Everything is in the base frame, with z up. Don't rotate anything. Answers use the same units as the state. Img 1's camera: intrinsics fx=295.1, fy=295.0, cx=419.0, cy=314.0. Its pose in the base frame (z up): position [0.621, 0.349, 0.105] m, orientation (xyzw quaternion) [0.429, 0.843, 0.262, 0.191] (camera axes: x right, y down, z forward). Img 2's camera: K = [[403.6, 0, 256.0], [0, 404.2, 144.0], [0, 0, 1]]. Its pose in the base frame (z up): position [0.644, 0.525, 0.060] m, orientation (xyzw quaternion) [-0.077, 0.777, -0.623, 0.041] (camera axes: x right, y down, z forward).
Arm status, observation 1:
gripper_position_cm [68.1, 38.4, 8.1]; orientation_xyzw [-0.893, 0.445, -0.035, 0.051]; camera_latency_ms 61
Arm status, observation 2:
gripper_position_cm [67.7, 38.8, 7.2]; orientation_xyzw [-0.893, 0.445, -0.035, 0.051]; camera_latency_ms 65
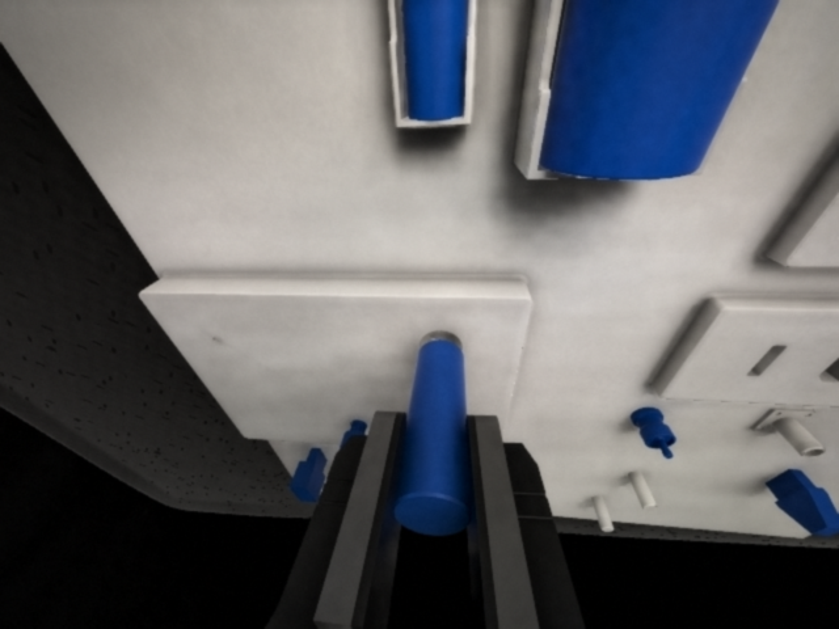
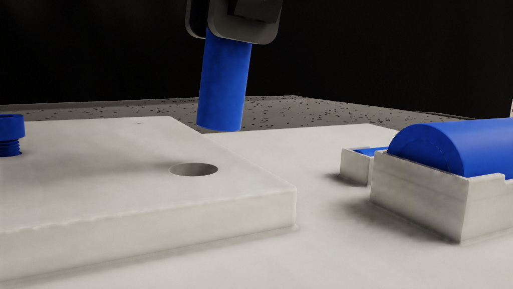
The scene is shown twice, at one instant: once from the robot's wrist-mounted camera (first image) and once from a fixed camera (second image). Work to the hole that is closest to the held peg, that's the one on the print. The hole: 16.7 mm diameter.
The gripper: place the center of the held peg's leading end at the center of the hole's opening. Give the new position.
[68.4, 39.3, 5.8]
